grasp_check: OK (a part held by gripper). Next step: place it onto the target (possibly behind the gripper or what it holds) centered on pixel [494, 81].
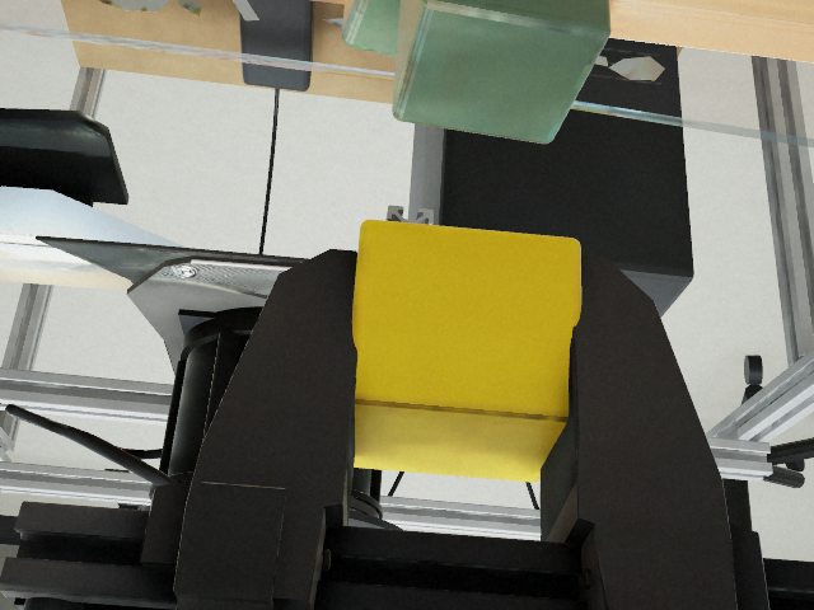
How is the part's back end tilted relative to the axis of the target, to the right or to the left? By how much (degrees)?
0 deg

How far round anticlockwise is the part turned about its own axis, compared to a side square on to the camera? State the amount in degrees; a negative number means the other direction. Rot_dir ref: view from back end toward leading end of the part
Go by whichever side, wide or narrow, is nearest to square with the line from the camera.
-6

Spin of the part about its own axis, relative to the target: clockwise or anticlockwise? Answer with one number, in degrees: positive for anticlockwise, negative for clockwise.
6

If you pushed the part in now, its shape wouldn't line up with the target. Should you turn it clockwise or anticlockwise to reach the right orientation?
Turn it clockwise.

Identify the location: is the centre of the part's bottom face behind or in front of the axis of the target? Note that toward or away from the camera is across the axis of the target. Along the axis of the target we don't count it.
behind

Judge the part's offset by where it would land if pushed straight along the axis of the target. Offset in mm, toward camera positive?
-3.6 mm

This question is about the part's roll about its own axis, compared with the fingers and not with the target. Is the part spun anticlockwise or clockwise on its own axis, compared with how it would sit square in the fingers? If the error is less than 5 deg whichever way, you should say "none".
none

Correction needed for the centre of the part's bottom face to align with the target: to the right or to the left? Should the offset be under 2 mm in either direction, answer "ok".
right

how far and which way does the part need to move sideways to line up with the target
4.2 mm right

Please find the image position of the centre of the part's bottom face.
(459, 275)

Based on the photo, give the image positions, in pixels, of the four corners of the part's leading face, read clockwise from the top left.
(361, 215), (583, 235), (541, 325), (356, 309)

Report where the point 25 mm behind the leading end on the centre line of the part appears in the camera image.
(452, 438)

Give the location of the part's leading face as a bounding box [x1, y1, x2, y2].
[356, 215, 583, 325]

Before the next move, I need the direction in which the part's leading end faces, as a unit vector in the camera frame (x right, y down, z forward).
[0.07, -0.90, 0.44]

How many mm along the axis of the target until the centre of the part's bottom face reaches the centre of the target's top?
33.0 mm

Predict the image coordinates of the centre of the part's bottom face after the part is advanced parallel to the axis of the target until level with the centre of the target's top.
(467, 95)
